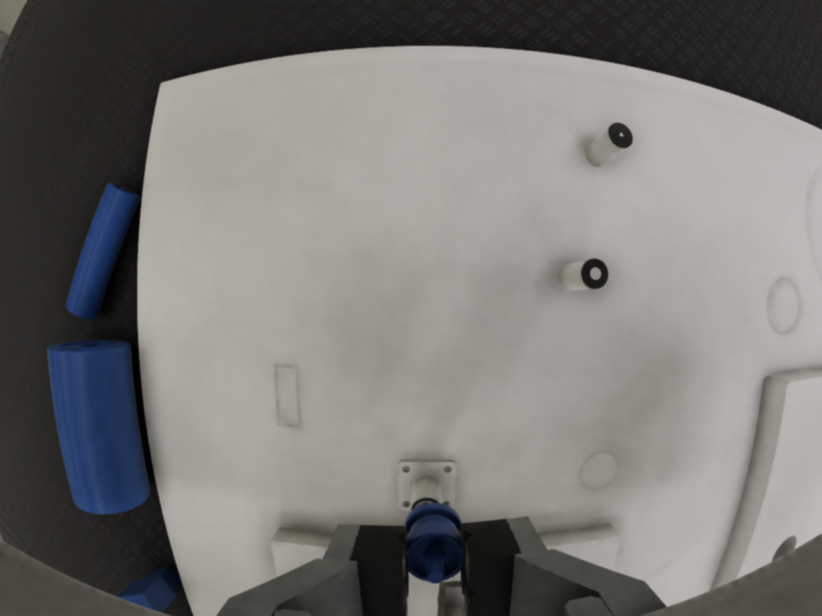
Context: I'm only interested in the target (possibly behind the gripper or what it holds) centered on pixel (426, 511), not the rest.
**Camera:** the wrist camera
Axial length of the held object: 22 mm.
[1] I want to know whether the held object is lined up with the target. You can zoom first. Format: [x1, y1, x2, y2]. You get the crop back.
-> [350, 446, 520, 616]
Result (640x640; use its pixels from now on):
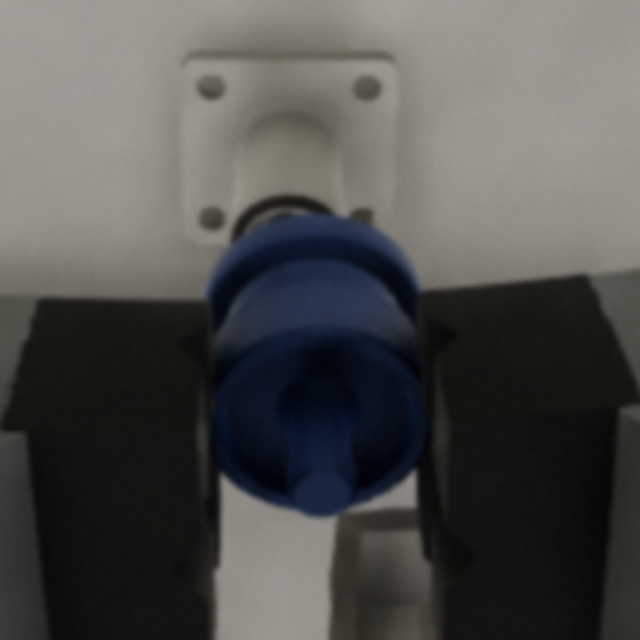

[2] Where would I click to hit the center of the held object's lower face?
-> (312, 306)

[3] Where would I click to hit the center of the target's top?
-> (288, 247)

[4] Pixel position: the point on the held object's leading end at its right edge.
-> (423, 301)

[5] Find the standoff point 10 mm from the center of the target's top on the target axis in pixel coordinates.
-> (288, 320)

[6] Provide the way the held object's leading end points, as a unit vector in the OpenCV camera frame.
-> [0.03, 0.05, 1.00]

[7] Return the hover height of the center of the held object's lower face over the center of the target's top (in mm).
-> 10.3

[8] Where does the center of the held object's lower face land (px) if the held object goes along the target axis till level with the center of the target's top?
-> (310, 231)

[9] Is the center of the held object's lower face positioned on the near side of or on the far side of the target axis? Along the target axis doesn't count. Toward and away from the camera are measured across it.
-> Near side

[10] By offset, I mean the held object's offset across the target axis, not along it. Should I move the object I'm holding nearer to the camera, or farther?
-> I should move it farther.

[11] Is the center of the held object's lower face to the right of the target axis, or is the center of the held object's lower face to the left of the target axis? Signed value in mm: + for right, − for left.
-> 1.6

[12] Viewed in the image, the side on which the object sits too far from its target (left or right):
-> Right

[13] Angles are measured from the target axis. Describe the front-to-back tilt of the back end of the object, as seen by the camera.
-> Leaning toward the camera

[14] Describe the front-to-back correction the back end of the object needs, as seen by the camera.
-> Leaning away from the camera

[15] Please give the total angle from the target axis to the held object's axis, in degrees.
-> 4.4

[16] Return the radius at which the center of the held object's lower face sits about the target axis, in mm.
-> 2.1
